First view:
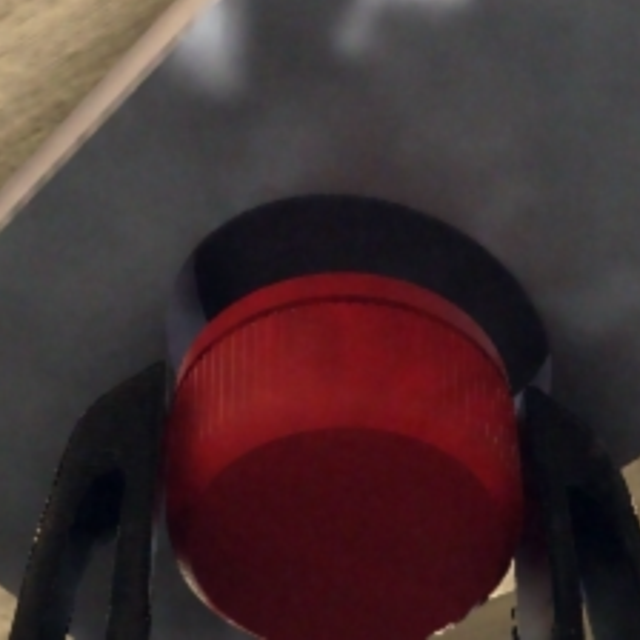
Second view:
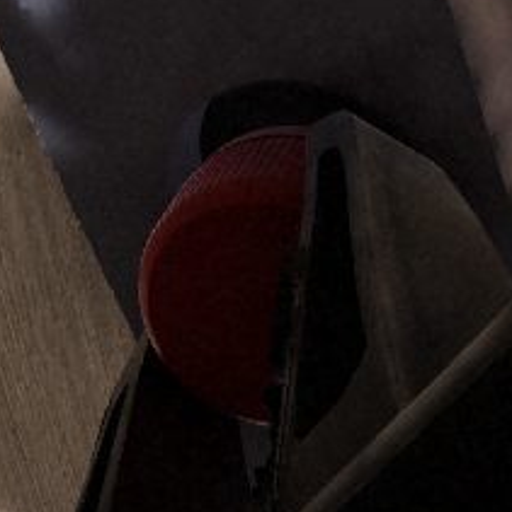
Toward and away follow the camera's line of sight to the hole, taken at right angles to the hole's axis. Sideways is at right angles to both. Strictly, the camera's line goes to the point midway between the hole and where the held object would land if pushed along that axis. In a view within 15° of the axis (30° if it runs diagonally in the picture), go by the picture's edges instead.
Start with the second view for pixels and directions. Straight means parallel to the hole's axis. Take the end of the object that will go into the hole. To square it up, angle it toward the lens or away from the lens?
Toward the lens
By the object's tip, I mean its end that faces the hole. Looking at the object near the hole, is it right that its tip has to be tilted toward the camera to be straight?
Yes
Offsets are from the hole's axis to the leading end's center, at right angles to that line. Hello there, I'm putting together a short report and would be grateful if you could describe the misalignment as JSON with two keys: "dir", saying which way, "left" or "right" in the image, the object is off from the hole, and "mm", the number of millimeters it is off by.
{"dir": "right", "mm": 1.8}
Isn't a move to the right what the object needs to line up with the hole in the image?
No
